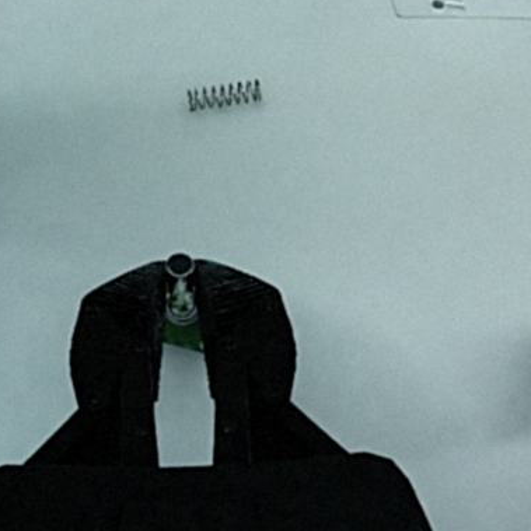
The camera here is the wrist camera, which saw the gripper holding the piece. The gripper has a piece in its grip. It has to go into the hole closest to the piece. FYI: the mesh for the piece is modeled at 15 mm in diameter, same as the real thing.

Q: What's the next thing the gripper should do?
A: Tilt the piece's top 10.6° left, pivoting on its leading end. Move the piece 3.1 mm toward the top of the picture. Then push it straight in.
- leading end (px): [181, 307]
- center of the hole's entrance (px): [183, 304]
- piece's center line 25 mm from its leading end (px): [181, 291]
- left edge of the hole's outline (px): [165, 305]
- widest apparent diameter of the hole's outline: 37 px
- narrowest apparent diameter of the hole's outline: 34 px
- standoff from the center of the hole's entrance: 7.8 mm
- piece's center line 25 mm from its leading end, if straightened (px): [170, 293]
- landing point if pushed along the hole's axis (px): [184, 310]
